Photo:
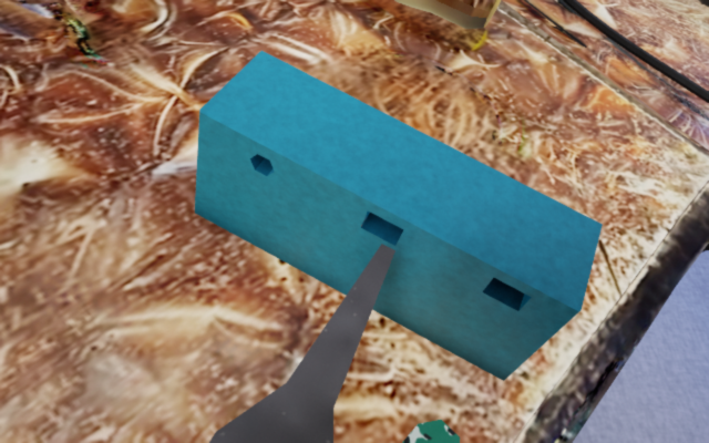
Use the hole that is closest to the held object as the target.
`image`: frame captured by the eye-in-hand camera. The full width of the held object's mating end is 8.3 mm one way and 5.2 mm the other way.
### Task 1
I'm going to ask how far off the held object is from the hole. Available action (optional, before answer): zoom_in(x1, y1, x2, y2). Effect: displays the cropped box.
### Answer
zoom_in(340, 170, 470, 300)
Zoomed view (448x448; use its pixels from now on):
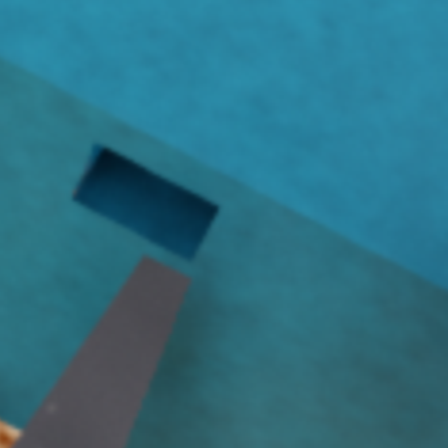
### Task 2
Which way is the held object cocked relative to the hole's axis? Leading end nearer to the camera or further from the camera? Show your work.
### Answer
If it were straight, the held object would be seen about 53° from end-on
It's seen about 47° from end-on
Its rear end leans 53 - 47 = 6° nearer to the camera, so its leading end points further from the camera
So: further
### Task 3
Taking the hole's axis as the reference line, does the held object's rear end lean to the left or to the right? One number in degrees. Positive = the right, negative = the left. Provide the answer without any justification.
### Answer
+1
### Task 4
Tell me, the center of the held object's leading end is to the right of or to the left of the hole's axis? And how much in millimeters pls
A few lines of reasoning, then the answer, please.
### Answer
Leading end at (157, 287), hole at (144, 203)
Gap along the axis ≈ 7.0 mm
Pushed straight in, it lands at (192, 226)
Its miss has a component of 53.0 px to the right
Scale that way ≈ 12.73 px/mm
Offset = 53.0 / 12.73 = 4.2 mm
So: right, 4.2 mm
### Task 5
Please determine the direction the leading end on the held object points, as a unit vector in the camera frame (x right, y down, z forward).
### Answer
[0.37, -0.61, 0.70]
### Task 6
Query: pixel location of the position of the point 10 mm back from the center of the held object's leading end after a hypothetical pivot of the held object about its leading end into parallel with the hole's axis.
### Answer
(105, 381)
